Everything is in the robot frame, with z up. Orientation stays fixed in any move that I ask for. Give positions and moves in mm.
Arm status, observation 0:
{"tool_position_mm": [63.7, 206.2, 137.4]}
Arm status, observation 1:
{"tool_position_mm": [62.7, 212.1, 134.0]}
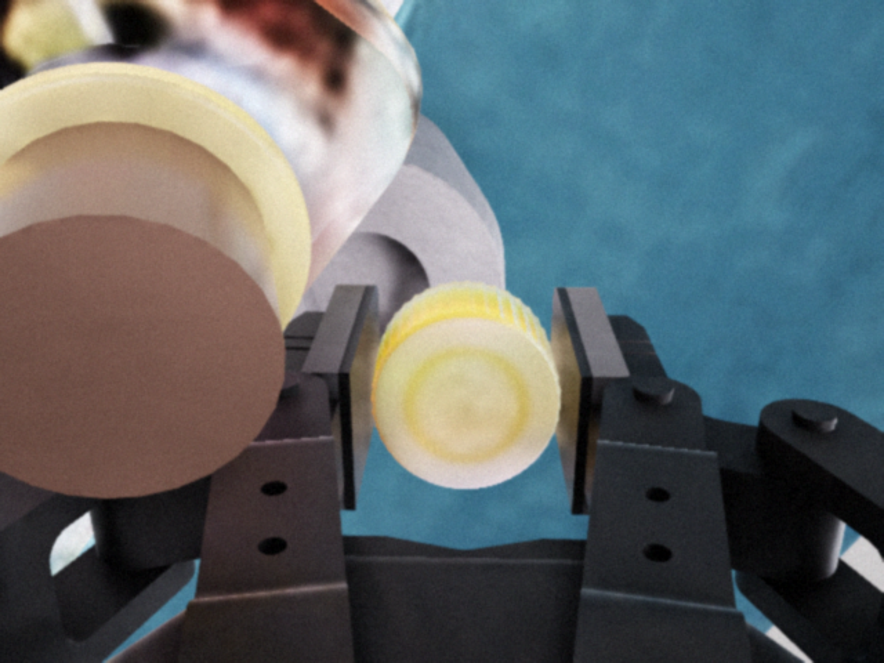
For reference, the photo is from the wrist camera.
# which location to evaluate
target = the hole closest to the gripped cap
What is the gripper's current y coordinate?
212.1
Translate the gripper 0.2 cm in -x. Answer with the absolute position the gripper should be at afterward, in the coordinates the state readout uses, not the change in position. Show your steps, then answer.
Now at [62.7, 212.1, 134.0]
Move by [-2.0, 0.0, 0.0]
x: 62.7 - 2.0 = 60.7
y: 212.1 + 0.0 = 212.1
z: 134.0 + 0.0 = 134.0
Final answer: [60.7, 212.1, 134.0]
